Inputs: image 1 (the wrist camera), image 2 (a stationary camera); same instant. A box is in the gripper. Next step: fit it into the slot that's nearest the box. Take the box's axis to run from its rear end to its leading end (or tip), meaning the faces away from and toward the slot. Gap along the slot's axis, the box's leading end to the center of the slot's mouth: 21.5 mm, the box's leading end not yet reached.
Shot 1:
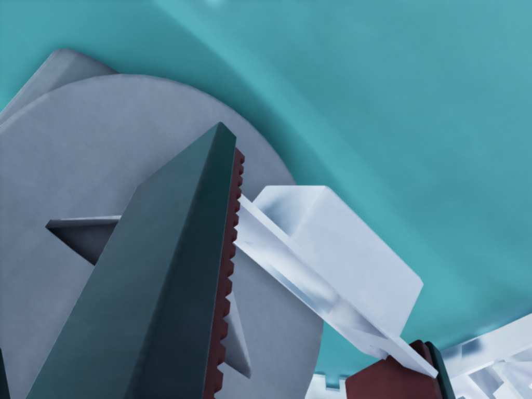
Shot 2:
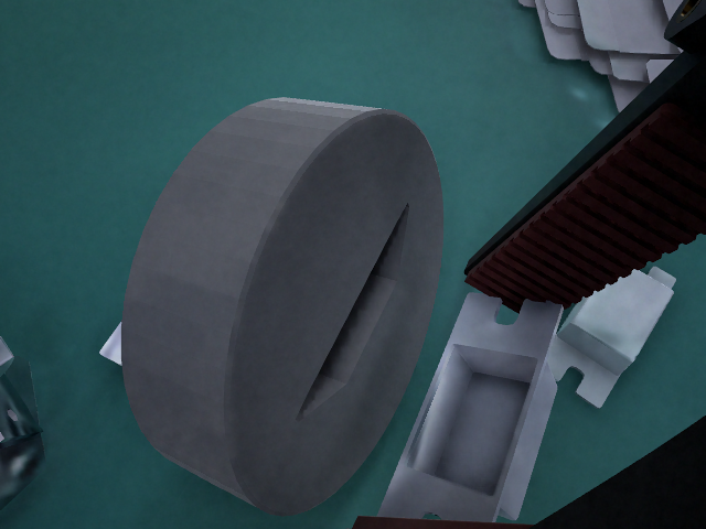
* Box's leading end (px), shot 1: [292, 255]
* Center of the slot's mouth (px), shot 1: [172, 282]
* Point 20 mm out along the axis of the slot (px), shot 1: [223, 274]
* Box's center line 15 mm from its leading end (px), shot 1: [334, 259]
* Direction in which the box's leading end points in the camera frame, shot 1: [-0.53, 0.02, 0.85]
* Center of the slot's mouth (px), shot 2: [364, 316]
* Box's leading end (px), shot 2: [434, 411]
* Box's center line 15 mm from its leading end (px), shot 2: [492, 428]
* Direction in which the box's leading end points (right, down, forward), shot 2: [-0.79, -0.09, 0.61]
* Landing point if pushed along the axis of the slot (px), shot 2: [358, 383]
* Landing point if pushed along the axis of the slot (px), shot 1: [235, 265]

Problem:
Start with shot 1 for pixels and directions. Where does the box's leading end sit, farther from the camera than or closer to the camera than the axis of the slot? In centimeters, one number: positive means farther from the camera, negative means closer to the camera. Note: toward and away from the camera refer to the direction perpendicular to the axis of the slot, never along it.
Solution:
1.89

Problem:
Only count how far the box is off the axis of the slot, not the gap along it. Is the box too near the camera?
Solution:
No

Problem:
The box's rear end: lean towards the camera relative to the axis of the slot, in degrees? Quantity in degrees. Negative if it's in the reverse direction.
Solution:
9

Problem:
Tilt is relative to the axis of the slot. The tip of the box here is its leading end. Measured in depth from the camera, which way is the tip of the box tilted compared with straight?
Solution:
Away from the camera

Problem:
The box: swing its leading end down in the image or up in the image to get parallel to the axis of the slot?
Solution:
Down

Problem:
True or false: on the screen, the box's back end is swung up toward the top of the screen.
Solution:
False

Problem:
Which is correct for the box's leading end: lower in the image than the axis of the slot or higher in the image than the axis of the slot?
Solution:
Higher

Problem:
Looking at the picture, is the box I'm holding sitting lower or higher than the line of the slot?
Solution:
higher
